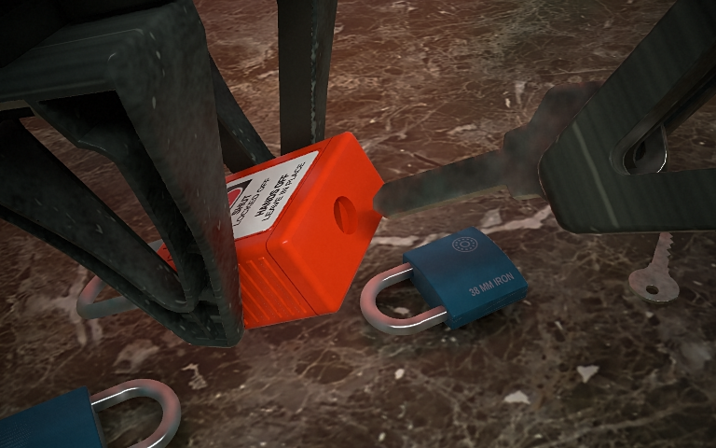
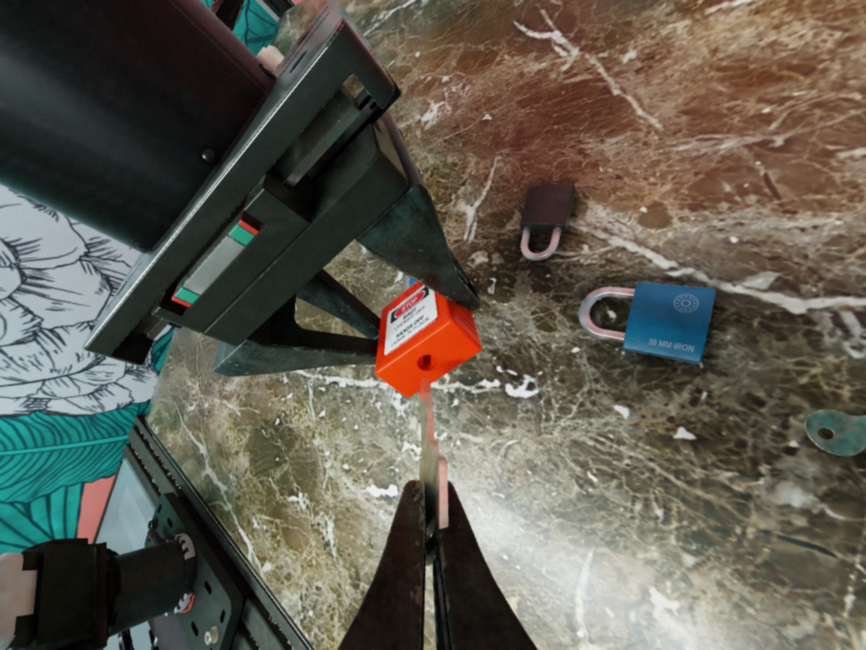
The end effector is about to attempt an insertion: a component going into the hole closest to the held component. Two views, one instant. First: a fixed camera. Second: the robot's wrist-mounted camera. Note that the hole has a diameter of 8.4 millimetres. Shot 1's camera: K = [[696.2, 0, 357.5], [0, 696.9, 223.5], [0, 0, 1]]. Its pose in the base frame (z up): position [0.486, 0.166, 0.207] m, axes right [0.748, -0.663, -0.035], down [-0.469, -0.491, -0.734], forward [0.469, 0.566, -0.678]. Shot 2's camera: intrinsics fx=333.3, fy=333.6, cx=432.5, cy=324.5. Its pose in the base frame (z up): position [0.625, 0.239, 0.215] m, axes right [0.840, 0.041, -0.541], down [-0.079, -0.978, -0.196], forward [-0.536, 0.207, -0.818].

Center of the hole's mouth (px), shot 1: [345, 215]
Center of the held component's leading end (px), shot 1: [375, 205]
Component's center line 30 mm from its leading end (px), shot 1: [512, 165]
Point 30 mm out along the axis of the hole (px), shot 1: [473, 178]
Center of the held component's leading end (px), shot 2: [424, 379]
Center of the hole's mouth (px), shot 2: [427, 362]
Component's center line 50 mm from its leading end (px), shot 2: [432, 529]
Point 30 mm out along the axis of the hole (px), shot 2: [432, 428]
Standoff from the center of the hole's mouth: 0.009 m
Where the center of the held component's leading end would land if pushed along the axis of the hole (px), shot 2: [423, 363]
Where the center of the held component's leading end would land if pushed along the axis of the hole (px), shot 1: [341, 215]

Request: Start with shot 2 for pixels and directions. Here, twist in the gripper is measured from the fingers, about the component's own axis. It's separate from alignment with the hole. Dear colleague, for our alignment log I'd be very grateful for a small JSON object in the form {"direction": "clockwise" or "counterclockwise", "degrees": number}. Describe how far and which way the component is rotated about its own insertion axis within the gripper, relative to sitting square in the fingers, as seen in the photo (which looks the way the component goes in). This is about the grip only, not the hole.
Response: {"direction": "clockwise", "degrees": 14}

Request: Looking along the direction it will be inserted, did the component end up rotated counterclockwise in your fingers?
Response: No

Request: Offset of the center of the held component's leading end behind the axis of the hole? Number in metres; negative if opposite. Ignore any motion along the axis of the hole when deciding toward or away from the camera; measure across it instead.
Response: 0.000

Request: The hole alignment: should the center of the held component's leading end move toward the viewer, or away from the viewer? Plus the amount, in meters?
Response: 0.000 m

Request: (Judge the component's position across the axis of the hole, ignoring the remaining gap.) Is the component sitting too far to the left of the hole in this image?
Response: Yes

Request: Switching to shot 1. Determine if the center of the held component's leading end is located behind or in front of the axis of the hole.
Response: In front

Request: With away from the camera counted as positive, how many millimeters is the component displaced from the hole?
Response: -2 mm
